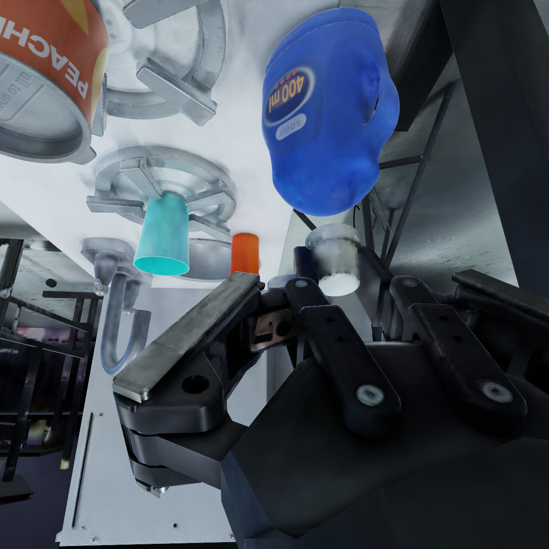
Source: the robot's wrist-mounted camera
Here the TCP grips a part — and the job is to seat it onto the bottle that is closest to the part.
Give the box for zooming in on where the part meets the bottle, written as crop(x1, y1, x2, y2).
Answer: crop(250, 190, 390, 330)
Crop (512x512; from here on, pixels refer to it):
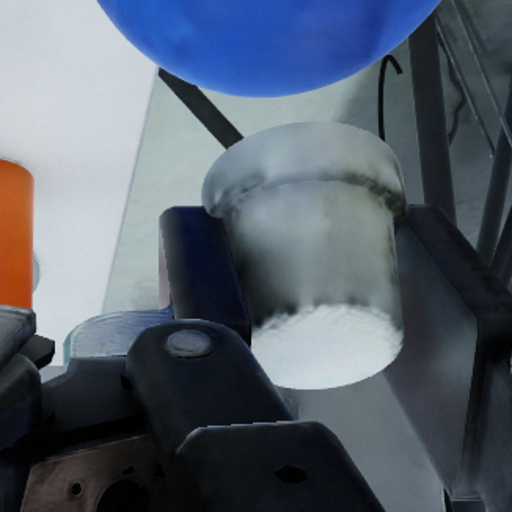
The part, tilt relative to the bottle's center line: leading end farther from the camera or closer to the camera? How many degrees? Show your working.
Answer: If it were straight, the part would be seen about 65° from end-on
It's seen about 52° from end-on
Its rear end leans 65 - 52 = 13° closer to the camera, so its leading end points farther from the camera
Final answer: 13° farther
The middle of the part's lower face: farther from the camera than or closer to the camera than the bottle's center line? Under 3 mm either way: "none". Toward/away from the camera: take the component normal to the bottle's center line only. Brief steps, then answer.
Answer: Leading end at [300, 185], bottle at [295, 72]
Gap along the axis ≈ 17.6 mm
Pushed straight on, it lands at [292, 66]
Its miss has a component of 6.0 px closer to the camera
Scale that way ≈ 3.84 px/mm
Offset = 6.0 / 3.84 = 1.6 mm
Final answer: none
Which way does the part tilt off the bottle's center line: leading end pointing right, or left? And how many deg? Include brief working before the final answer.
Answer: Leading end at [300, 185]
20 mm back along its center line: [317, 316]
If it were straight, that would be at [309, 333]
The difference has a component of 8.5 px right
At about 8.37 px/mm, that's 8.5 / 8.37 = 1.0 mm
Its rear end leans asin(1.0 / 20) = 3° that way, so its leading end points left
Final answer: 3° left
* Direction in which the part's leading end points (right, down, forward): [-0.01, -0.83, 0.55]
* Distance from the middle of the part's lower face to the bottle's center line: 1.6 mm
